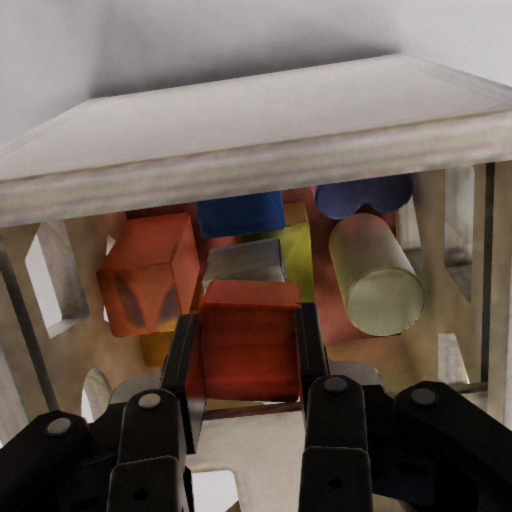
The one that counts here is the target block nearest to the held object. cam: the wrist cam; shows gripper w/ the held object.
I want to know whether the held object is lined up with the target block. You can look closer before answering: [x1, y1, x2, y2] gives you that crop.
[180, 240, 370, 430]
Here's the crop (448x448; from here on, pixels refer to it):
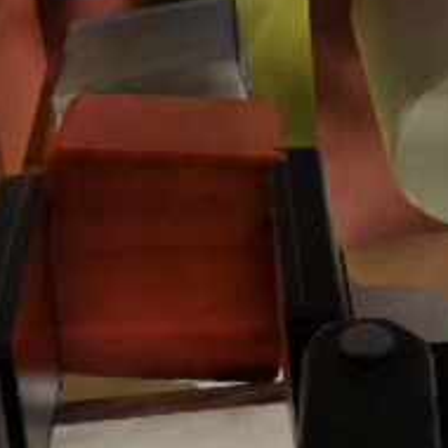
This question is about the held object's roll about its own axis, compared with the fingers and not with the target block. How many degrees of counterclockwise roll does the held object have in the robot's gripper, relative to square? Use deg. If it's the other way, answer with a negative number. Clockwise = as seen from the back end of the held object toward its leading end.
-7
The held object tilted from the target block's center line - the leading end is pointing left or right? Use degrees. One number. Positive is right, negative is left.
1
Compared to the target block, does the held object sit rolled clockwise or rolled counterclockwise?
Clockwise
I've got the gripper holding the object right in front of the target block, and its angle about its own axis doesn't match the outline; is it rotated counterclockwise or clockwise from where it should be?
It's rotated 13° clockwise from where it should be.
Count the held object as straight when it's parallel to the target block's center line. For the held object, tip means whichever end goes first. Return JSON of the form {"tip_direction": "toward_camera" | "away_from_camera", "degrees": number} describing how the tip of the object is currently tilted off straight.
{"tip_direction": "away_from_camera", "degrees": 12}
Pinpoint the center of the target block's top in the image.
[155, 129]
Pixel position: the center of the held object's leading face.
[172, 194]
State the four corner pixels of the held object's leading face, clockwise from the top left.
[70, 90], [281, 98], [271, 295], [66, 287]
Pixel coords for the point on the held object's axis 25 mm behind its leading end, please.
[165, 259]
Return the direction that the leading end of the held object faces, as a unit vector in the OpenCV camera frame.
[0.03, -0.20, 0.98]
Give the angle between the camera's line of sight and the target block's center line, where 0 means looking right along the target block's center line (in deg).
28°
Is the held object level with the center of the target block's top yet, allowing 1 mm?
No
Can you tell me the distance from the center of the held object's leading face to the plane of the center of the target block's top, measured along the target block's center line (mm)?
19.7 mm
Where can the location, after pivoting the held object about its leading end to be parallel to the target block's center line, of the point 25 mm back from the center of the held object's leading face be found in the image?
[168, 297]
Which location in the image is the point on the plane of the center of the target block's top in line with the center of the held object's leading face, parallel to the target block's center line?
[174, 130]
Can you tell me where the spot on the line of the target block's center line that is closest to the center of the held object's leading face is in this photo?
[151, 194]
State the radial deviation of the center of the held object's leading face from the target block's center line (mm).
2.9 mm
